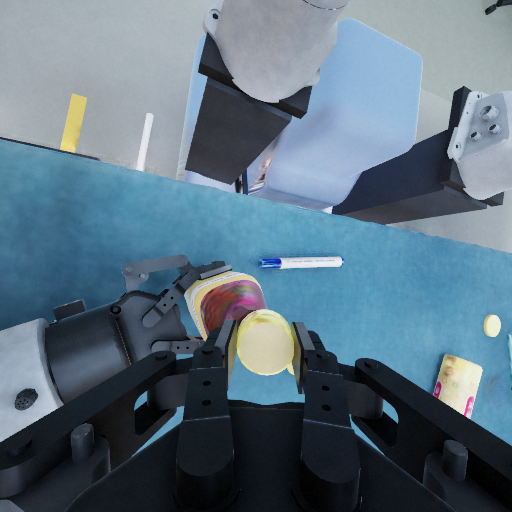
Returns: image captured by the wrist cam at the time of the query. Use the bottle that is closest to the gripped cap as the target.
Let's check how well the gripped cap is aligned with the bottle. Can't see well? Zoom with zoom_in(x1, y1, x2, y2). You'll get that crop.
zoom_in(210, 280, 310, 380)
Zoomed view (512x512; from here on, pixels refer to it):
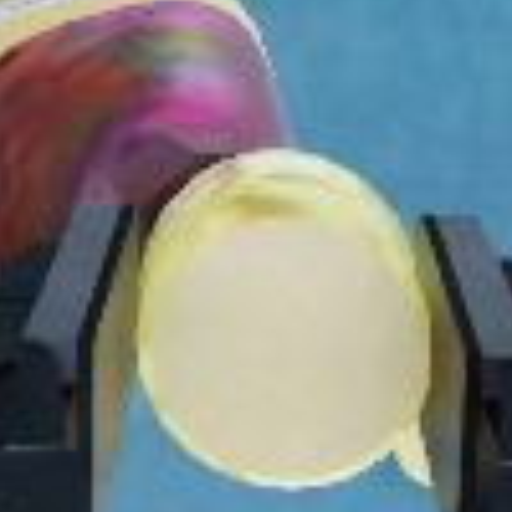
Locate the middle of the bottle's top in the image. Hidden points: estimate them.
(228, 251)
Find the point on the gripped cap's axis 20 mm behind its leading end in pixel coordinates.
(280, 339)
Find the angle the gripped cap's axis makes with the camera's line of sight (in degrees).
16.4°
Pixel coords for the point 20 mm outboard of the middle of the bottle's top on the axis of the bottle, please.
(284, 294)
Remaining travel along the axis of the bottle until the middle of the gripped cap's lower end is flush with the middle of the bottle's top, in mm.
16.1 mm
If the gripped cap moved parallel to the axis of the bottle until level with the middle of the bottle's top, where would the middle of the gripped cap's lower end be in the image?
(233, 251)
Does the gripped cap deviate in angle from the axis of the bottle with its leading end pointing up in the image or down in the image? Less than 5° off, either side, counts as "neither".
neither
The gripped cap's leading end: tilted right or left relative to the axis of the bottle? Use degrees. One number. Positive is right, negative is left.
20.8
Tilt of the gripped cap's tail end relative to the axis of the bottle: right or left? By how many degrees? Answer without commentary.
Left, 20.8°
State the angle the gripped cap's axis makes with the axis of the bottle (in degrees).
20.8°
